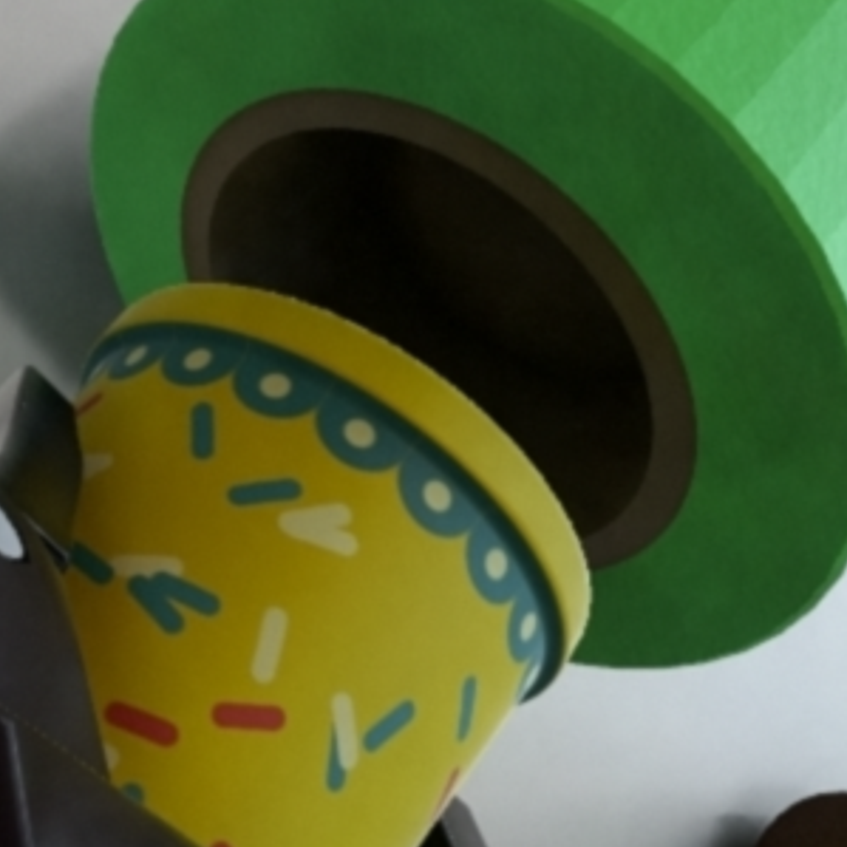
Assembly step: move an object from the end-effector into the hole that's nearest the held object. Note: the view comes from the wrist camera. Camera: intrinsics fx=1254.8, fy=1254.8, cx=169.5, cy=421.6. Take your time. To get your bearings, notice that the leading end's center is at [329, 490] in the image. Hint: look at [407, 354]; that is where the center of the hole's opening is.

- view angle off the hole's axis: 52°
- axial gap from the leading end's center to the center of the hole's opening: 18.4 mm
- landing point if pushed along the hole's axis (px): [443, 366]
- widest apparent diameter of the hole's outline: 519 px
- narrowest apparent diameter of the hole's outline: 321 px
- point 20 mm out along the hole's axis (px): [282, 486]
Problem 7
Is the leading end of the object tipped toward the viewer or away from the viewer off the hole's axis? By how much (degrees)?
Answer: toward, 1°
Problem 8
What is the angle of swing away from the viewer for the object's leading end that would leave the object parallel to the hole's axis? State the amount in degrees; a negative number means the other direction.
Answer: 1
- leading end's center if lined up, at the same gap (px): [292, 474]
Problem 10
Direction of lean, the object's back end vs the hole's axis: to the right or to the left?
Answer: right
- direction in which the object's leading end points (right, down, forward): [0.57, -0.68, 0.46]
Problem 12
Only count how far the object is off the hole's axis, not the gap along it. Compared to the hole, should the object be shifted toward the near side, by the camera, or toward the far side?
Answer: Toward the far side, 2.2 mm.
